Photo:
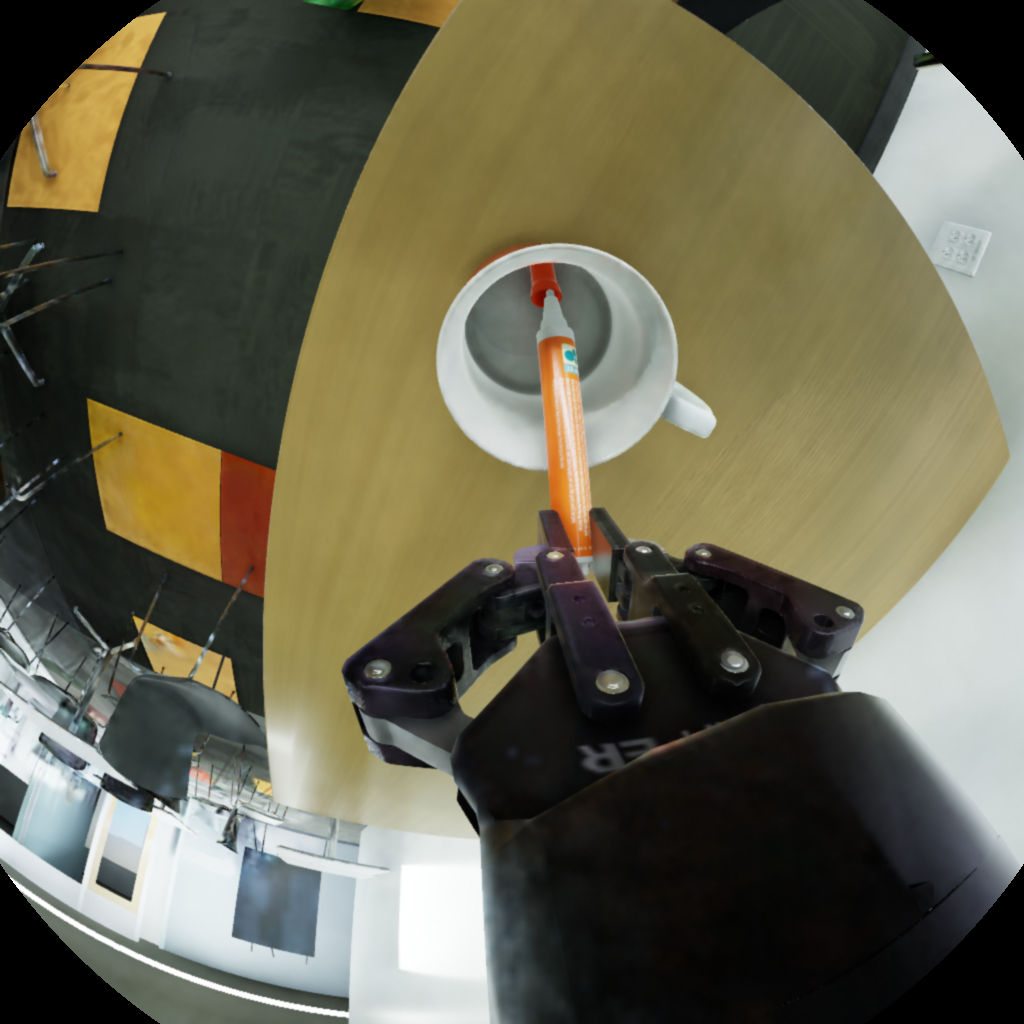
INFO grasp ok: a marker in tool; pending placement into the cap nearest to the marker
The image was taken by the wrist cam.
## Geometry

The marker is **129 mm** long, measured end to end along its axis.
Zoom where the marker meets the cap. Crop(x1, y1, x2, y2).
crop(490, 240, 610, 360)
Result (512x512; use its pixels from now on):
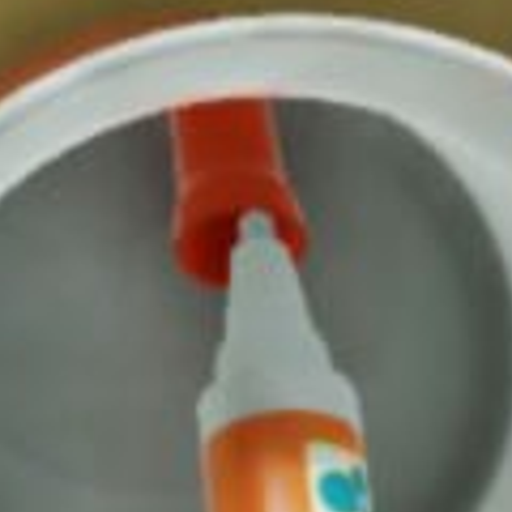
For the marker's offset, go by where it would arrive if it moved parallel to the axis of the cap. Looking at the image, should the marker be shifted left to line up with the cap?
Yes
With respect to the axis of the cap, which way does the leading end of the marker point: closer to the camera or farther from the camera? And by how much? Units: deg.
Closer, 6°
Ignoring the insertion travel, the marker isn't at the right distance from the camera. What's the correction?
Move it farther from the camera.
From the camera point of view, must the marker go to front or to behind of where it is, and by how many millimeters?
To behind, 8.7 mm
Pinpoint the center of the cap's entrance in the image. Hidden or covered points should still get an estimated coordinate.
[241, 247]
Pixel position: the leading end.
[255, 216]
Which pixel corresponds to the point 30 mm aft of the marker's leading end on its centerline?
[282, 445]
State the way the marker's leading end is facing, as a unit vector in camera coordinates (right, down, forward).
[-0.06, -0.99, 0.12]
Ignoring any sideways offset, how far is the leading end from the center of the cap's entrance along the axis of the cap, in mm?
3.2 mm
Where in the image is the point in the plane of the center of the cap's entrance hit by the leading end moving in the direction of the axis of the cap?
[252, 196]
